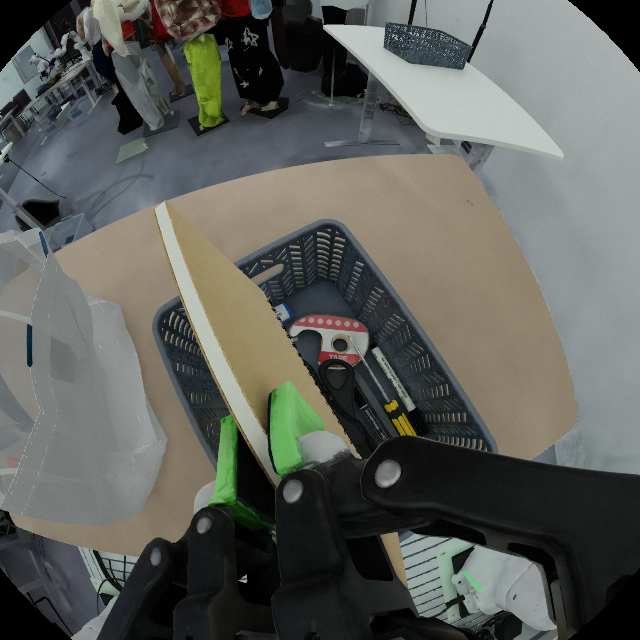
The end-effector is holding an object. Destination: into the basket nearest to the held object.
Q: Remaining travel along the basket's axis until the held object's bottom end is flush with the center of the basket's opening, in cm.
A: Can't tell exactly from nearly end-on: about 0 to 1.6 cm. A side view would settle it.
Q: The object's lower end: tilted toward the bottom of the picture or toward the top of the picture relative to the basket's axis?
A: up
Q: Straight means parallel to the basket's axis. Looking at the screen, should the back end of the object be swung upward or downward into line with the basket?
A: upward
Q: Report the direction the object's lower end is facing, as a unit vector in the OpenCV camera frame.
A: [0.15, 0.22, 0.96]
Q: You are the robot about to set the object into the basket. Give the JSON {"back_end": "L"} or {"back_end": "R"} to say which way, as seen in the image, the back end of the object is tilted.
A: {"back_end": "L"}
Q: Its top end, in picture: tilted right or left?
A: left
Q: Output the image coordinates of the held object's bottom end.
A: (321, 400)
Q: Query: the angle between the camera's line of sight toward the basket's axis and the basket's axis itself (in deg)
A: 2
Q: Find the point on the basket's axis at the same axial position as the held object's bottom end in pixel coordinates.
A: (320, 398)
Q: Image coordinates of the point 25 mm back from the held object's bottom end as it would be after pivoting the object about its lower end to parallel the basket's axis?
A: (322, 399)
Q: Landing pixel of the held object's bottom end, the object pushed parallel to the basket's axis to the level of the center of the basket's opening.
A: (321, 400)
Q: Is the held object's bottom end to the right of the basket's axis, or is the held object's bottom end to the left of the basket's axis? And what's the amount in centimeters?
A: 0.1 cm right
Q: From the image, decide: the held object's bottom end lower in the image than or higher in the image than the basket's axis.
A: lower
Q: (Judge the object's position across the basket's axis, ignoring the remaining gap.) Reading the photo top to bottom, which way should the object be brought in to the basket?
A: Toward the top
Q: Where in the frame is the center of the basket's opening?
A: (320, 398)
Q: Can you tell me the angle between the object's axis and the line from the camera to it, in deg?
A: 9
